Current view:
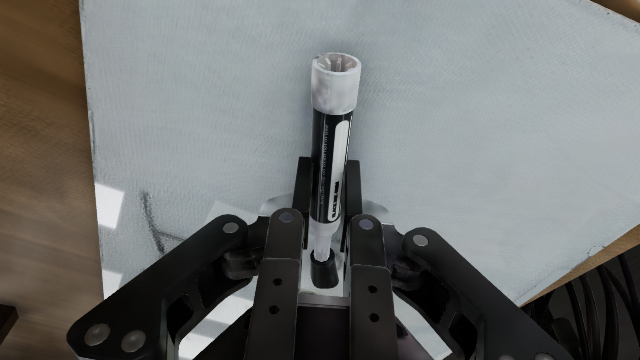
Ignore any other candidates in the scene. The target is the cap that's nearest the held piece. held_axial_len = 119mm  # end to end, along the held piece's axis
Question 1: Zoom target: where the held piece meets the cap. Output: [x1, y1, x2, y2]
[280, 200, 380, 300]
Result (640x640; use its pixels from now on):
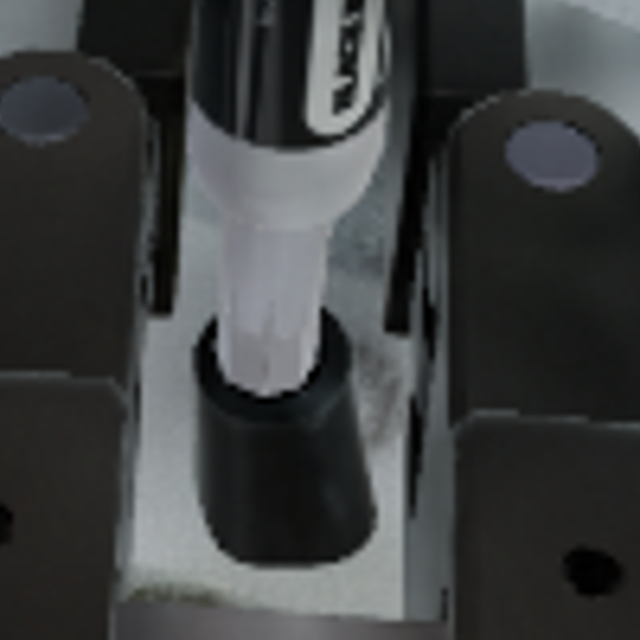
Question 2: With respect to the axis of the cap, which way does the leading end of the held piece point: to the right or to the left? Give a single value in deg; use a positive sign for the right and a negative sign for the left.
-6
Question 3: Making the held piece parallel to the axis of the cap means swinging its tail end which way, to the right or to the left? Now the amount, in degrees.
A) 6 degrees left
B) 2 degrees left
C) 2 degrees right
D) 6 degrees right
A
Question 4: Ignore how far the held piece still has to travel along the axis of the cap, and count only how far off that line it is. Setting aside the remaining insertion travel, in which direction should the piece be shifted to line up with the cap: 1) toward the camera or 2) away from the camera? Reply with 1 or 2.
2
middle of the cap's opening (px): (272, 356)
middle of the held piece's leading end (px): (265, 355)
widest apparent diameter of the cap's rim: 106 px
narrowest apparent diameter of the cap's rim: 86 px
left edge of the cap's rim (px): (219, 361)
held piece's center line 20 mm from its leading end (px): (276, 216)
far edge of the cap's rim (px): (268, 313)
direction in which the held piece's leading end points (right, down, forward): [-0.04, 0.73, 0.68]
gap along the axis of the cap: 10.0 mm
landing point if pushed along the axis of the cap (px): (271, 419)
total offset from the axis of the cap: 7.2 mm
